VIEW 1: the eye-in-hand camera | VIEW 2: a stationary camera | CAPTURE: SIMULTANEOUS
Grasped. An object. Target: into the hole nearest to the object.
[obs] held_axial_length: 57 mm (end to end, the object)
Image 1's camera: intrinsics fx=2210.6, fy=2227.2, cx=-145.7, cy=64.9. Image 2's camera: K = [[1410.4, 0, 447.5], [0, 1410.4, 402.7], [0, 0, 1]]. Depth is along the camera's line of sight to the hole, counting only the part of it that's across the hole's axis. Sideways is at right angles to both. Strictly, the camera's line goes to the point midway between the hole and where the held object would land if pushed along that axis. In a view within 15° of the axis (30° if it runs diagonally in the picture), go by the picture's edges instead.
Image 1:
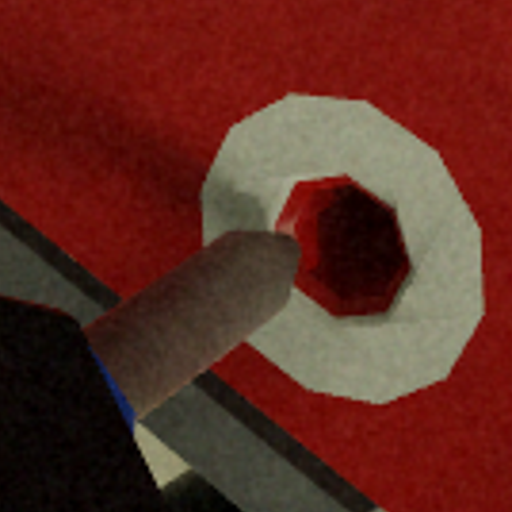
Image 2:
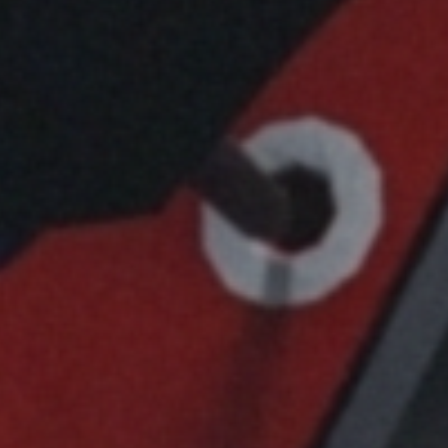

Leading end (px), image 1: [287, 247]
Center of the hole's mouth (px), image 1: [335, 249]
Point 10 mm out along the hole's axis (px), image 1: [252, 299]
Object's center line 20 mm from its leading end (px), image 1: [119, 367]
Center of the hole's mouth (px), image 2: [290, 211]
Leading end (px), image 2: [281, 230]
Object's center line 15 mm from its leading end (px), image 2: [220, 172]
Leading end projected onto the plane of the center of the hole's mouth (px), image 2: [288, 235]
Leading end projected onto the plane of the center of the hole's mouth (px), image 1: [300, 239]
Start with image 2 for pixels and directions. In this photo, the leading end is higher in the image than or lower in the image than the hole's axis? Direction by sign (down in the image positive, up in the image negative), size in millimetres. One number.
2
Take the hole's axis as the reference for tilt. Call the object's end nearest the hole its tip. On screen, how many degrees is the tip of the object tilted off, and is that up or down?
3°, down
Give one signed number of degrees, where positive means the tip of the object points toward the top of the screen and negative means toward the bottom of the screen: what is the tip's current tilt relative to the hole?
-3
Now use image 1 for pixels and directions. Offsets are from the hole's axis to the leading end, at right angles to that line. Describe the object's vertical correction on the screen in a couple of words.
Move it down
